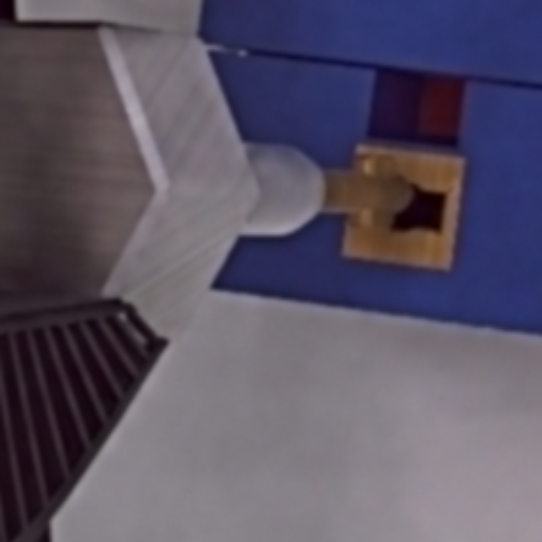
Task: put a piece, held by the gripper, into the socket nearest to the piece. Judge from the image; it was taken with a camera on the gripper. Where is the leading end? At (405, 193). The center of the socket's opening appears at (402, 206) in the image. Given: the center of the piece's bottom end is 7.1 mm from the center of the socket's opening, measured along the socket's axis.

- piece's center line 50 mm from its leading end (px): (168, 186)
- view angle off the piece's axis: 35°
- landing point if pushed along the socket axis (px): (421, 193)
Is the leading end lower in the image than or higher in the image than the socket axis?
higher
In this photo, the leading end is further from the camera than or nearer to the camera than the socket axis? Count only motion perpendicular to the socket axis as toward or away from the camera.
nearer
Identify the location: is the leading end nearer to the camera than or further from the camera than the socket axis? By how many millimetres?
nearer, 3 mm
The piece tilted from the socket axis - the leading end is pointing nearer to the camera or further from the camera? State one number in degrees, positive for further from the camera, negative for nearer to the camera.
-15
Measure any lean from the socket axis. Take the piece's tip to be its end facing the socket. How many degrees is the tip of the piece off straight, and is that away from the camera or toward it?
15°, toward the camera
